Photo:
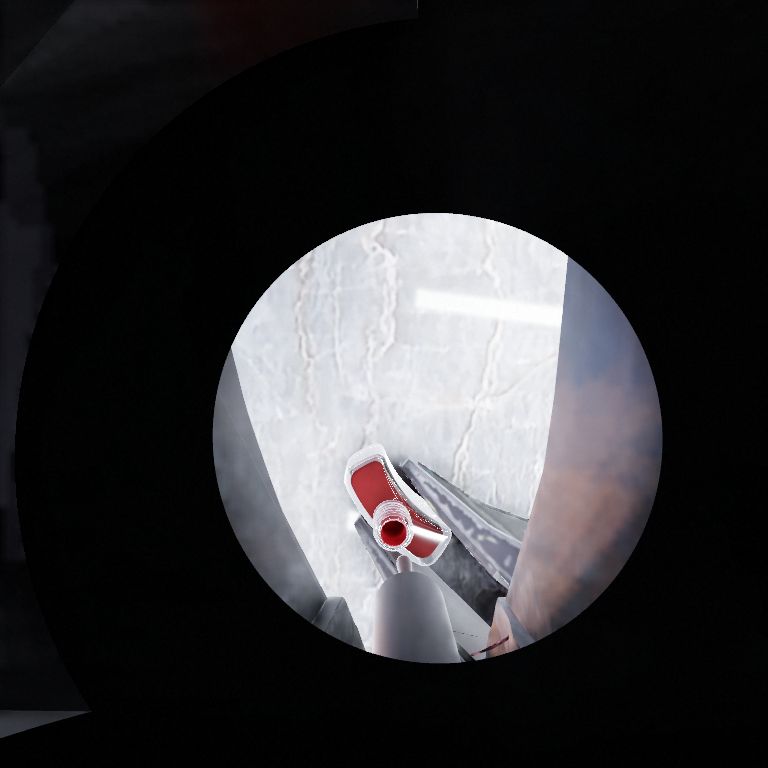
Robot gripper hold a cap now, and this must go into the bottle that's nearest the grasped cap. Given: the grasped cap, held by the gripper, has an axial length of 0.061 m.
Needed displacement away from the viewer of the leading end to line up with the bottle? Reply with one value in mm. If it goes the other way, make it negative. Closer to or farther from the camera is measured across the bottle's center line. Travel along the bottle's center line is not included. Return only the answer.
-3
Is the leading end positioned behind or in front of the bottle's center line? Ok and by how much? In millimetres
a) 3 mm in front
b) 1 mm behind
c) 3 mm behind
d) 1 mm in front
c
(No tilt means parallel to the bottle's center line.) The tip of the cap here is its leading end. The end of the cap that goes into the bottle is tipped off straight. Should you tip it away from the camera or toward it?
toward
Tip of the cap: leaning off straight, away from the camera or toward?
Away
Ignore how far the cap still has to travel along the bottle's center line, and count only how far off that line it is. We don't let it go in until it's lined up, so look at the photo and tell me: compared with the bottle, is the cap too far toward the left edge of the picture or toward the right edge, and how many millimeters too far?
Toward the right edge, 2 mm
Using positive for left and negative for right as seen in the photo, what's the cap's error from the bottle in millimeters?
-2 mm
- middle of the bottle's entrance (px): (393, 533)
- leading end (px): (403, 560)
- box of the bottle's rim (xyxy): [381, 520, 406, 545]
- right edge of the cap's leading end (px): (411, 560)
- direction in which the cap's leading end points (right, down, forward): [0.00, -0.02, 1.00]
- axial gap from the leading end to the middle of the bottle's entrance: 13 mm
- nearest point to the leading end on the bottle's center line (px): (394, 550)
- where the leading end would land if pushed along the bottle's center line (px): (402, 542)
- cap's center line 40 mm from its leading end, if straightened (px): (412, 651)
